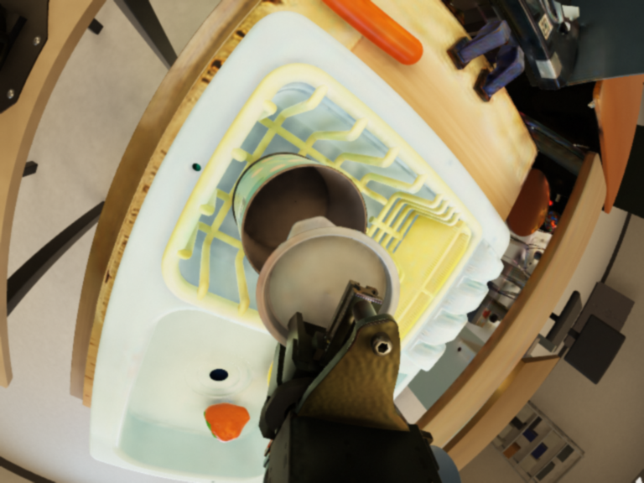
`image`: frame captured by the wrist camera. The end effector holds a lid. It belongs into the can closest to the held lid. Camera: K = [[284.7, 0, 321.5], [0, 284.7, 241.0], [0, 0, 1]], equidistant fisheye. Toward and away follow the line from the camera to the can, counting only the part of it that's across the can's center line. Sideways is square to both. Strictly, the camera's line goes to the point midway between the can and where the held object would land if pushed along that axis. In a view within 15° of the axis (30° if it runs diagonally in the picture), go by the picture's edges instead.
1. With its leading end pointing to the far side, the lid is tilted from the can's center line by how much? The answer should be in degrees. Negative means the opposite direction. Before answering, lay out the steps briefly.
Leading end at (327, 290)
10 mm back along its center line: (329, 299)
If it were straight, that would be at (335, 301)
The difference has a component of 4.4 px to the near side
At about 1.7 px/mm, that's 4.4 / 1.7 = 2.6 mm
Its tail end leans asin(2.6 / 10) = 15° that way, so its leading end points to the far side
So: +15
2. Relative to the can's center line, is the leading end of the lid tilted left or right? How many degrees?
9 deg right
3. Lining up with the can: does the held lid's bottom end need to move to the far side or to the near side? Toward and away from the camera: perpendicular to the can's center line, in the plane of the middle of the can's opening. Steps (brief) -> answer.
Leading end at (327, 290), can at (308, 230)
Gap along the axis ≈ 14.2 mm
Pushed straight in, it lands at (317, 276)
Its miss has a component of 41.9 px to the far side
Scale that way ≈ 1.73 px/mm
Offset = 41.9 / 1.73 = 24.2 mm
So: near side
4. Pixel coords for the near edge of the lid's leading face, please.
(291, 241)
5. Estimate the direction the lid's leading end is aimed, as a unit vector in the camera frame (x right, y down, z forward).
[-0.07, -0.26, 0.96]
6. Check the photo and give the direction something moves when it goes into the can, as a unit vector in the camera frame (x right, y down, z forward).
[-0.34, -0.36, 0.87]
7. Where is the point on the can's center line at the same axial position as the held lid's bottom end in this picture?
(318, 241)
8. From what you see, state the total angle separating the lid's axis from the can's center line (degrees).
18
